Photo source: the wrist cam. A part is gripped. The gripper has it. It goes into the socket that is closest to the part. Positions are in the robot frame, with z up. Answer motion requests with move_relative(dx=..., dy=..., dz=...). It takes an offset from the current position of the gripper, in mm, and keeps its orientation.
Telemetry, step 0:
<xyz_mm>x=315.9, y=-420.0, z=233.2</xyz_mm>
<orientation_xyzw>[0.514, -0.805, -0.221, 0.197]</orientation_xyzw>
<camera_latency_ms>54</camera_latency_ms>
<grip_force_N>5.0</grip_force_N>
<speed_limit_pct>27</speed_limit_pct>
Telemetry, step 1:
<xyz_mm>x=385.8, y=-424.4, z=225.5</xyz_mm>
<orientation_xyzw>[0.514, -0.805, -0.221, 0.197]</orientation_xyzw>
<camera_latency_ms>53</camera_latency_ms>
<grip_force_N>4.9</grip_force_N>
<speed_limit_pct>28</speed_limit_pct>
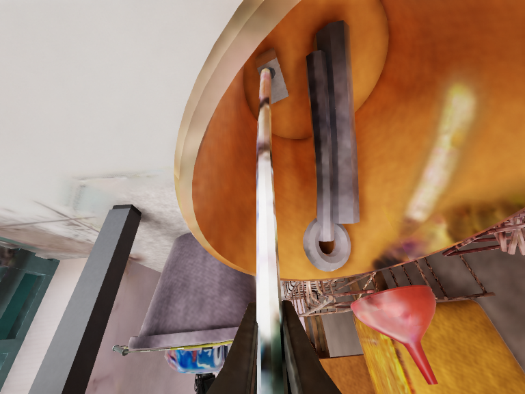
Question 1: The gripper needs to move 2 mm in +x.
move_relative(dx=2.0, dy=0.0, dz=0.0)
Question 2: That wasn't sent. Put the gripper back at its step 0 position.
move_relative(dx=-69.9, dy=4.4, dz=7.7)
